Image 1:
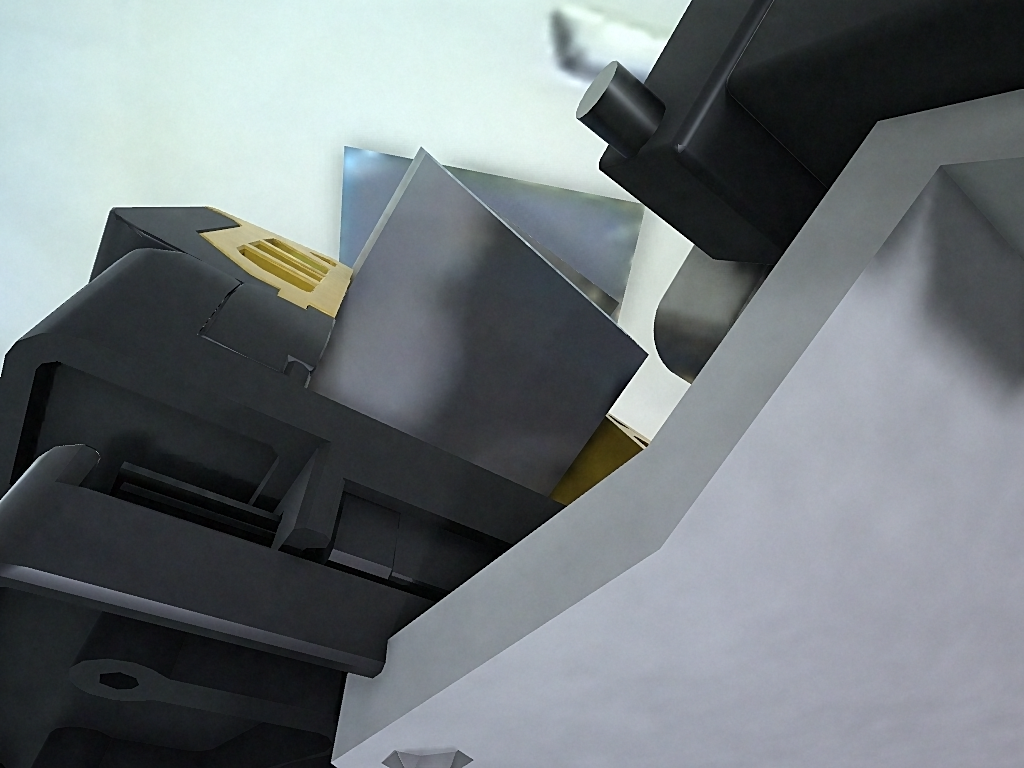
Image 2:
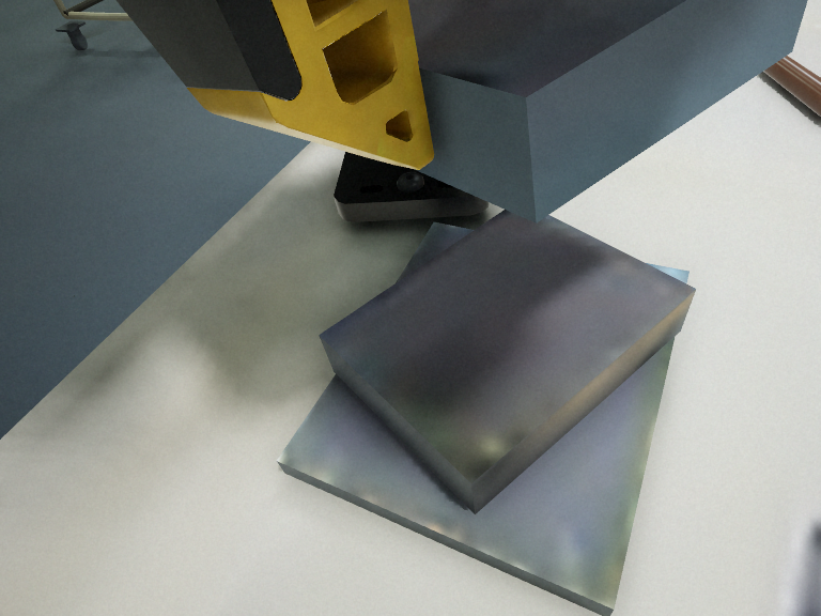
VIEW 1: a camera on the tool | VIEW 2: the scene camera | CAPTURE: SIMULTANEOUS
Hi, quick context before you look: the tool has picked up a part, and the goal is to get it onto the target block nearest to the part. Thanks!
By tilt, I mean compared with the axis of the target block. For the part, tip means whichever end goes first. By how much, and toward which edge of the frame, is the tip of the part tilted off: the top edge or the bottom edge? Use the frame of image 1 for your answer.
5° toward the top edge
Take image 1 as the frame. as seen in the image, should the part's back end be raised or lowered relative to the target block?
it should be raised.
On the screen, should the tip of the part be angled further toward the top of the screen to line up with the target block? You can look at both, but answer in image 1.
No
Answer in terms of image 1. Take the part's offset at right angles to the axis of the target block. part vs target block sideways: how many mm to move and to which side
8 mm, right
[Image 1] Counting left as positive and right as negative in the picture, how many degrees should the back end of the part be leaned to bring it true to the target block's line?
4°
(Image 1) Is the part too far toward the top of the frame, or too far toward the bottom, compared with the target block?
Too far toward the top
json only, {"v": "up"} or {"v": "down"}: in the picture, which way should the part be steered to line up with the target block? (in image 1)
{"v": "down"}
